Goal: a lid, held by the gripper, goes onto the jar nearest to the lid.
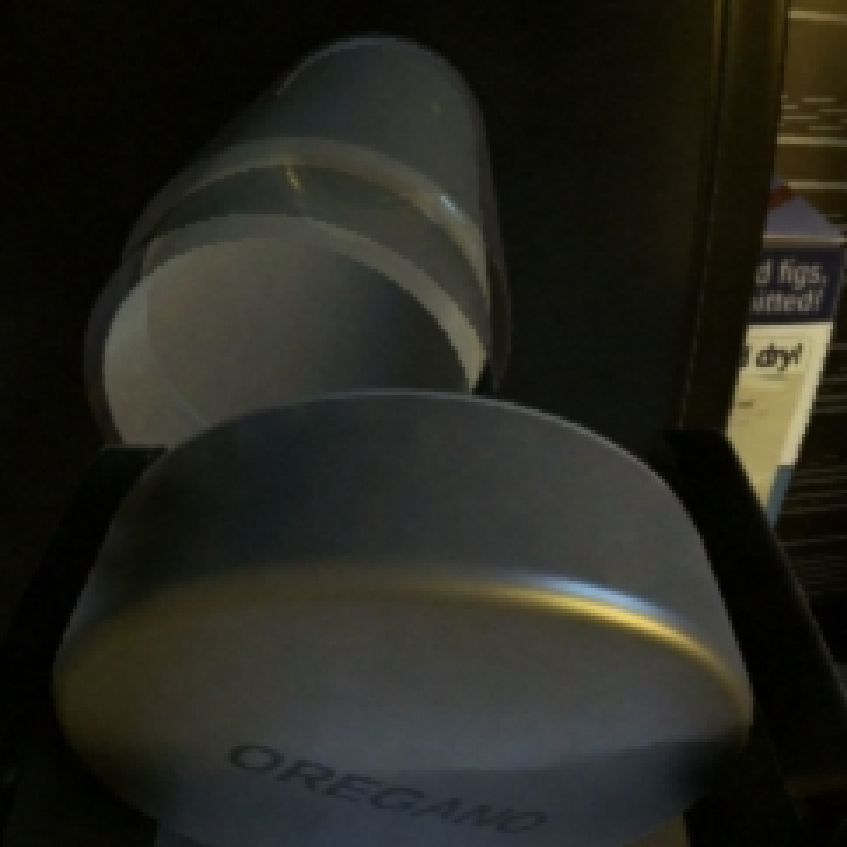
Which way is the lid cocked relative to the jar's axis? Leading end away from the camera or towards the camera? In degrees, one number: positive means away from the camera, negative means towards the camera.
0.4
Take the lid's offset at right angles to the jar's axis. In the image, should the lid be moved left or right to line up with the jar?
Left
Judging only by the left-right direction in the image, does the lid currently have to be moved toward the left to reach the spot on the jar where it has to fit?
Yes
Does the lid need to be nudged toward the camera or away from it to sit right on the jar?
Toward it
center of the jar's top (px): [304, 344]
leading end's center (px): [403, 628]
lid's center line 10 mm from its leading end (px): [400, 745]
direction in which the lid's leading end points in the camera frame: [0.00, -0.50, 0.86]
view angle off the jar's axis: 34.1°
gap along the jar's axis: 3.2 cm
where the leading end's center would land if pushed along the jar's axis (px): [419, 383]
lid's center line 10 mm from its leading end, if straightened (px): [396, 745]
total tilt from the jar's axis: 1.4°
